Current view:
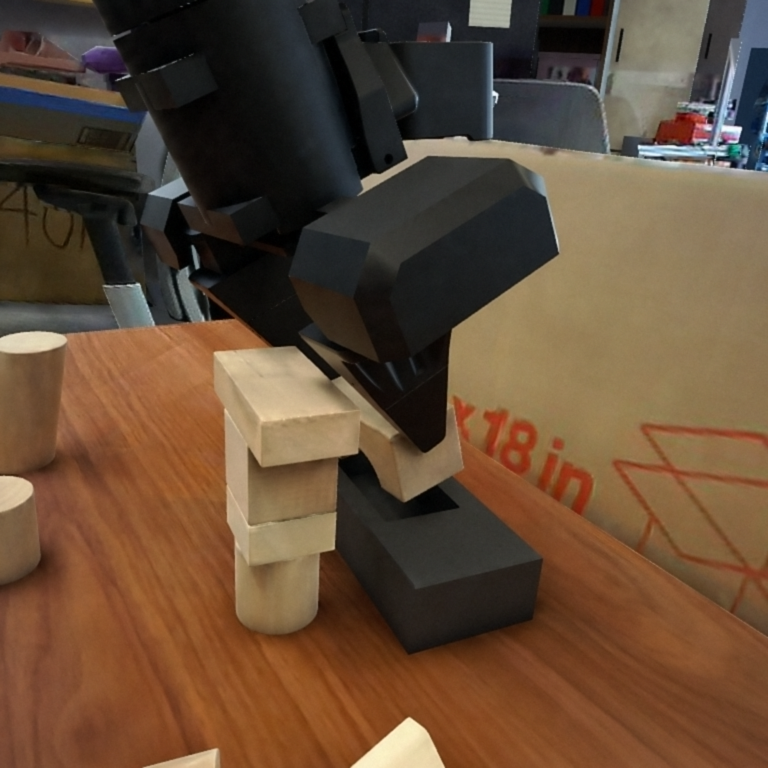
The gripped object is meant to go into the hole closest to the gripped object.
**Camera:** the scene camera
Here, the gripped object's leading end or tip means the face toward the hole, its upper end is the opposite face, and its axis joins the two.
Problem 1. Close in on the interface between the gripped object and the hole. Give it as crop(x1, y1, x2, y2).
crop(250, 330, 520, 600)
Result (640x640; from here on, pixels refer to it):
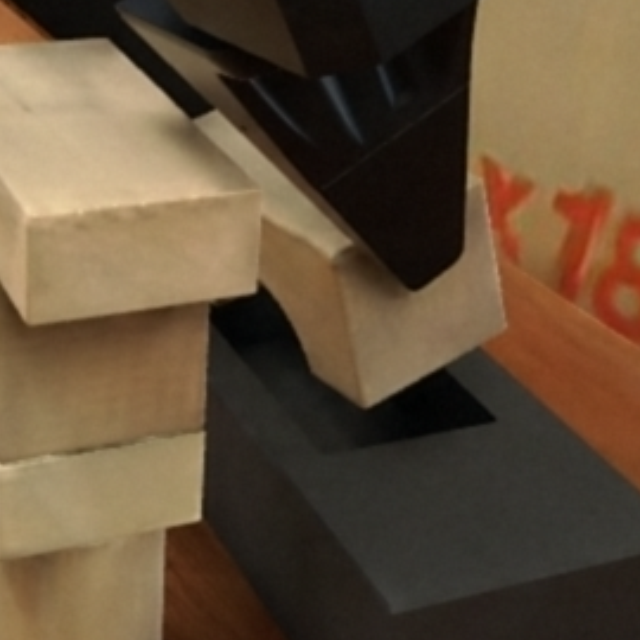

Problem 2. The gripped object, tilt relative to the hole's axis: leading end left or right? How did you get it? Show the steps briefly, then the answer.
Leading end at (332, 303)
20 mm back along its center line: (311, 204)
If it were straight, that would be at (340, 198)
The difference has a component of 28.5 px left
At about 5.91 px/mm, that's 28.5 / 5.91 = 4.8 mm
Its upper end leans asin(4.8 / 20) = 14° that way, so its leading end points right
Answer: Right

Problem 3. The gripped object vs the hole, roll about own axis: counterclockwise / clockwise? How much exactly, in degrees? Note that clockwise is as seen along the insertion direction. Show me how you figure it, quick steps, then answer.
Across its leading end, its midline runs from (262, 340) to (399, 268)
Matched to the hole, that would run from (256, 335) to (406, 273)
So it's rolled about 9° counterclockwise
Answer: Counterclockwise, 9°

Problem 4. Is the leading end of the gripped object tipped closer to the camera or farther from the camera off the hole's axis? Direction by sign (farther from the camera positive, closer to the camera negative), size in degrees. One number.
6

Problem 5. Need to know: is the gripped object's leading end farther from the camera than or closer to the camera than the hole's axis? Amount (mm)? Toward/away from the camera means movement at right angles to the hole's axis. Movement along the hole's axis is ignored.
Farther, 0.2 mm

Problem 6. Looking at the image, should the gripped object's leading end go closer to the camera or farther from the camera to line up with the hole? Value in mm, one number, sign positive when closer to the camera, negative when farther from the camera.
0.2

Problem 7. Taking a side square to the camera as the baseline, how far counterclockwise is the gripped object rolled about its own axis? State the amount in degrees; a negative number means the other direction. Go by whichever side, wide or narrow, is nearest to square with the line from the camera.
28
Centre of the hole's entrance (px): (327, 347)
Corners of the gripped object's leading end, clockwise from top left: (175, 279), (305, 215), (509, 331), (364, 412)
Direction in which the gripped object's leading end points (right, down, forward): [0.18, 0.89, 0.43]
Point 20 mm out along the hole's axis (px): (335, 243)
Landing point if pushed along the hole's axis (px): (328, 346)
